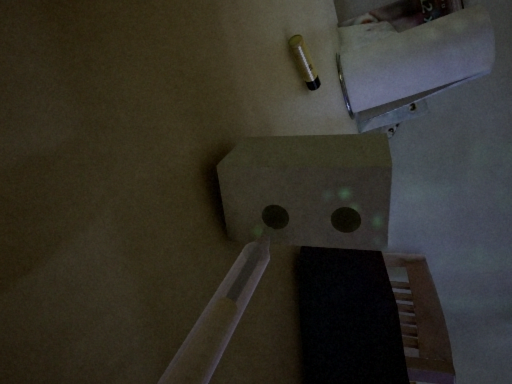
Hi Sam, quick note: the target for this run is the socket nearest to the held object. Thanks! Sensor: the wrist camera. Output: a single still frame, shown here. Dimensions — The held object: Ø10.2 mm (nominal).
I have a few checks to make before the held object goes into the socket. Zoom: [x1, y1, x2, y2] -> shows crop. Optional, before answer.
[200, 190, 320, 310]
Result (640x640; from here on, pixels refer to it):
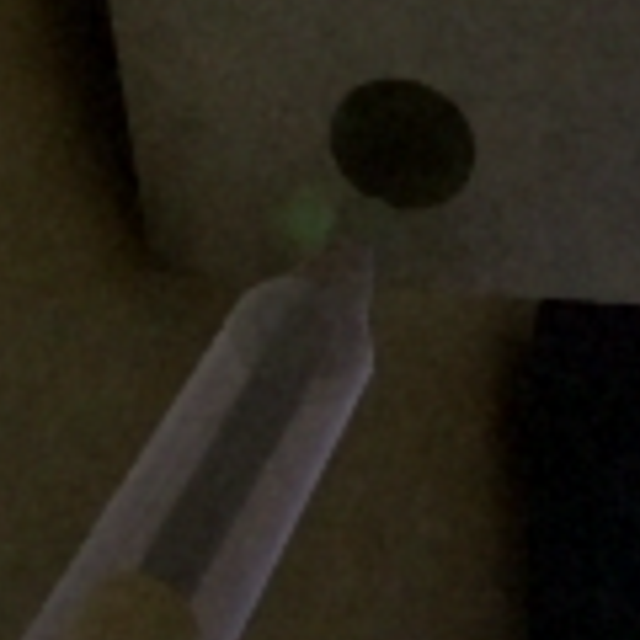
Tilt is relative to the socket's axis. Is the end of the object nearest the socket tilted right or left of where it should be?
right
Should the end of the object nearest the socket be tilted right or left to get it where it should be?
left
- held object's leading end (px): x=367, y=225
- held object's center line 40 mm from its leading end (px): x=170, y=573
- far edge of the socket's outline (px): x=376, y=202
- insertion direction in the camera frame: [0.27, -0.43, 0.86]
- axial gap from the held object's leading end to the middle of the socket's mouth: 12.9 mm
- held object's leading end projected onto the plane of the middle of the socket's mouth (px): x=405, y=141
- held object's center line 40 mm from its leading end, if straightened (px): x=203, y=596
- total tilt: 3.3°
